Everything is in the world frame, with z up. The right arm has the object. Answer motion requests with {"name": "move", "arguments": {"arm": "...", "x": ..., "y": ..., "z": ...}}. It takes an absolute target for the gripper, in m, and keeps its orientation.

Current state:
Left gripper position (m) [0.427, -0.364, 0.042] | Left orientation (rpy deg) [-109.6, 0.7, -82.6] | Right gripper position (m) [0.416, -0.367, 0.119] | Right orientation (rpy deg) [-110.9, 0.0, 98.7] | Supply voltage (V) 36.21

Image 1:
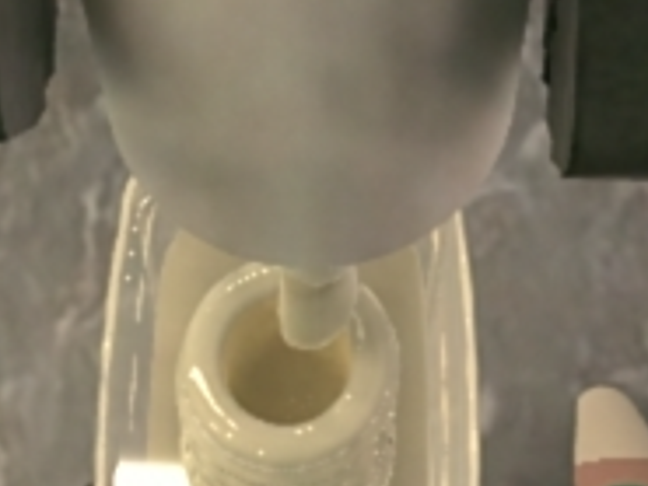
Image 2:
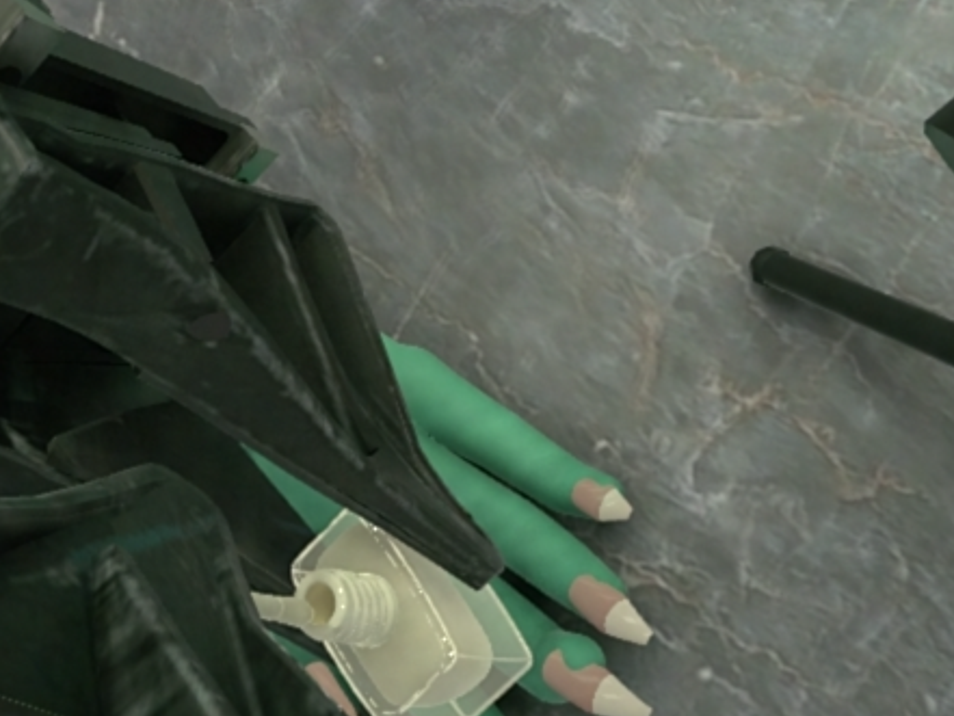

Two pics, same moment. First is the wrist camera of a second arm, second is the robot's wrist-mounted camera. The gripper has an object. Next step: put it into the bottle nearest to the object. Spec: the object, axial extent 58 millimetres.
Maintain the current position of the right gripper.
{"name": "move", "arguments": {"arm": "right", "x": 0.416, "y": -0.367, "z": 0.119}}
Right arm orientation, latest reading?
[-110.9, 0.0, 98.7]
